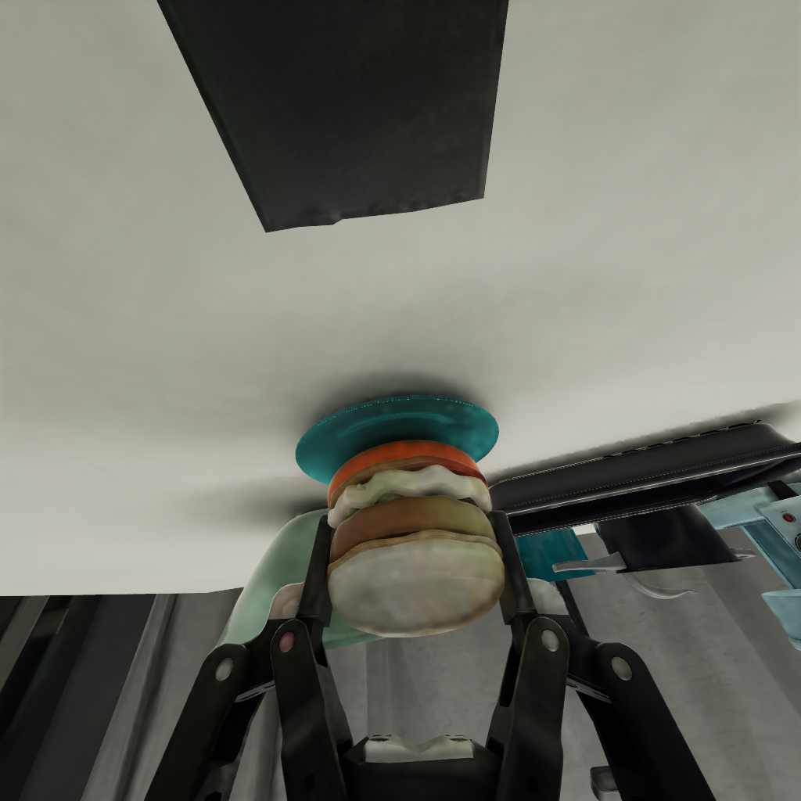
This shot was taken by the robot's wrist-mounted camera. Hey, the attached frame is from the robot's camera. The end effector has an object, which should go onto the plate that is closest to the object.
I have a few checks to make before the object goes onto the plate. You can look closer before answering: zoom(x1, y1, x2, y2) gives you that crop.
zoom(230, 340, 570, 680)
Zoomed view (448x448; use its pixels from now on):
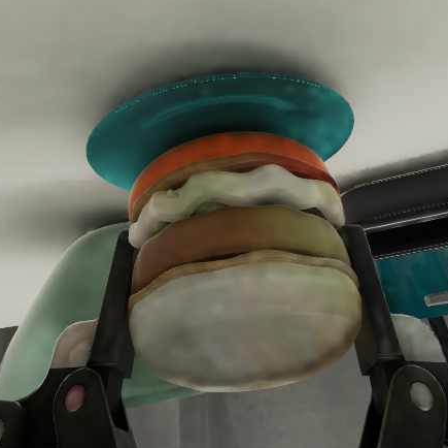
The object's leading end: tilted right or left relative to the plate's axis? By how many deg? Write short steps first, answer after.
Leading end at (230, 190)
50 mm back along its center line: (249, 344)
If it were straight, that would be at (251, 347)
The difference has a component of 0.8 px left
At about 3.29 px/mm, that's 0.8 / 3.29 = 0.2 mm
Its back end leans asin(0.2 / 50) = 0° that way
Answer: 0 degrees
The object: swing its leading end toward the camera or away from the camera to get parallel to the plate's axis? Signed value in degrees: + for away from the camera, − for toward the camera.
-13
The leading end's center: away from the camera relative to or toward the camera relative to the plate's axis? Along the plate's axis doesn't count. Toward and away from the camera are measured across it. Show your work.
Leading end at (230, 190), plate at (223, 154)
Gap along the axis ≈ 11.5 mm
Pushed straight on, it lands at (226, 163)
Its miss has a component of 9.8 px away from the camera
Scale that way ≈ 0.99 px/mm
Offset = 9.8 / 0.99 = 9.9 mm
Answer: Away
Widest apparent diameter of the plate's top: 271 px
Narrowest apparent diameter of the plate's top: 117 px
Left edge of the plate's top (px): (93, 172)
